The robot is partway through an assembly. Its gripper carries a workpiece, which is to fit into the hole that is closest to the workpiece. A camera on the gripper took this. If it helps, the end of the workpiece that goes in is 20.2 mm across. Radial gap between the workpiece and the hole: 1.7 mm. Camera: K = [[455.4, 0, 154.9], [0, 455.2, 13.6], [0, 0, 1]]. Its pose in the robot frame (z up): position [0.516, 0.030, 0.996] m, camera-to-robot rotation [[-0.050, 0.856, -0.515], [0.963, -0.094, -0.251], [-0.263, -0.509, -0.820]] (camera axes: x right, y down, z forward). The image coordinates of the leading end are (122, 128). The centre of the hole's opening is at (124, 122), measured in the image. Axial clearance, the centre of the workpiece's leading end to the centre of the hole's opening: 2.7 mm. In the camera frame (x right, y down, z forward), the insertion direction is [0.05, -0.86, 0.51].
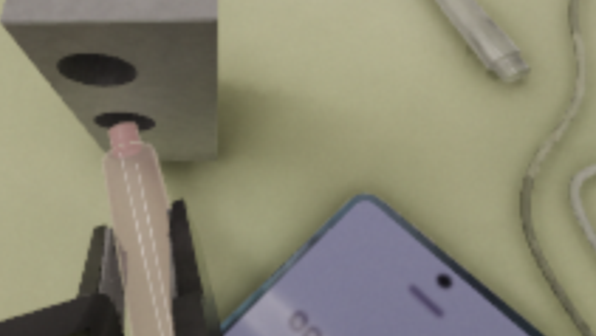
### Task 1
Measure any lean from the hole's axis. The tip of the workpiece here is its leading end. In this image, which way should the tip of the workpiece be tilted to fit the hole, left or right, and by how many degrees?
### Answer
Right, 17 degrees

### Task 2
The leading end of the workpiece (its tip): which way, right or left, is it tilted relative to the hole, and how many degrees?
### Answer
Left, 17°

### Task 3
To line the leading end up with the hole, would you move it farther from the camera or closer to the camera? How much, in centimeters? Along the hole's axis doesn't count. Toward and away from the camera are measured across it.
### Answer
Hard to tell from this view: somewhere between 0.40 cm closer and 1.10 cm farther. I'd look again from closer, or from another side.

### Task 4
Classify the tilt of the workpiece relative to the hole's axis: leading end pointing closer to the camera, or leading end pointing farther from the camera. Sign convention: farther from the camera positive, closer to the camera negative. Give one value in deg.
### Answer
4

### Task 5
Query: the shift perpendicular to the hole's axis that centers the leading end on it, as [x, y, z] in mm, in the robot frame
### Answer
[0.0, 0.1, -1.7]

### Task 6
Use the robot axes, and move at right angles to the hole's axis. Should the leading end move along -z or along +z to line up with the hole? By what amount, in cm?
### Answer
Unclear from this view: somewhere between 0.70 cm -z and 0.40 cm +z. I'd look again from closer, or from another side.

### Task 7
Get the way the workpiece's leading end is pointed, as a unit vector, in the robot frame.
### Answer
[-0.96, -0.29, 0.03]

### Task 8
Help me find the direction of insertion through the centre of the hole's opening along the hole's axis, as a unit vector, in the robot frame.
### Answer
[-1.00, 0.00, 0.00]

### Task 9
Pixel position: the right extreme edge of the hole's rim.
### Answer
(155, 124)

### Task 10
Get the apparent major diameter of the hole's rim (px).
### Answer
62 px

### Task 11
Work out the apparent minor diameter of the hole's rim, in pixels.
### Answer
19 px

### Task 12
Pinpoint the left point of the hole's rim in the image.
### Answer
(93, 120)

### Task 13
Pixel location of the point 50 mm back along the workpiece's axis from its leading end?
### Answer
(154, 276)

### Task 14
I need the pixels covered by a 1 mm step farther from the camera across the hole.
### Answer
0.8

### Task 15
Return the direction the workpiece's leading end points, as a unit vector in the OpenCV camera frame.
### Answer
[-0.24, -0.80, 0.54]

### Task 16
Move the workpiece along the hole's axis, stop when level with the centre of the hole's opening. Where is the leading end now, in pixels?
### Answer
(123, 121)
